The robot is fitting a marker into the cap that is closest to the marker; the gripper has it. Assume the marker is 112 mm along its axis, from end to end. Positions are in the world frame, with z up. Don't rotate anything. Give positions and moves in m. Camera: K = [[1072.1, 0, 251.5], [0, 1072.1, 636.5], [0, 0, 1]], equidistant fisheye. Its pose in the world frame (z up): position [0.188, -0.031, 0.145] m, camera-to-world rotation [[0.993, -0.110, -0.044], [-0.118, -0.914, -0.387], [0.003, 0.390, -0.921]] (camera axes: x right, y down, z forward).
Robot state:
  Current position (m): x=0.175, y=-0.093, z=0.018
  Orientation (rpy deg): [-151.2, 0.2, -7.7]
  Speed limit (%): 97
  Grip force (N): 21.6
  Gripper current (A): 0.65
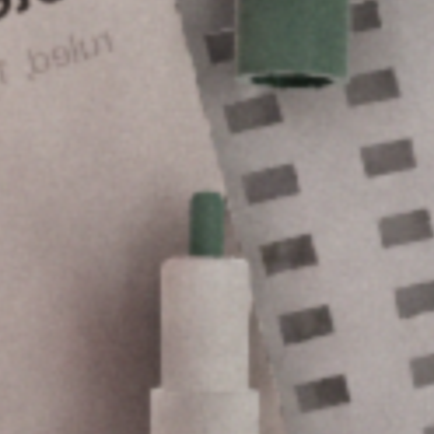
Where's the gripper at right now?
x=0.175, y=-0.093, z=0.018
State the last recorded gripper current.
0.65 A
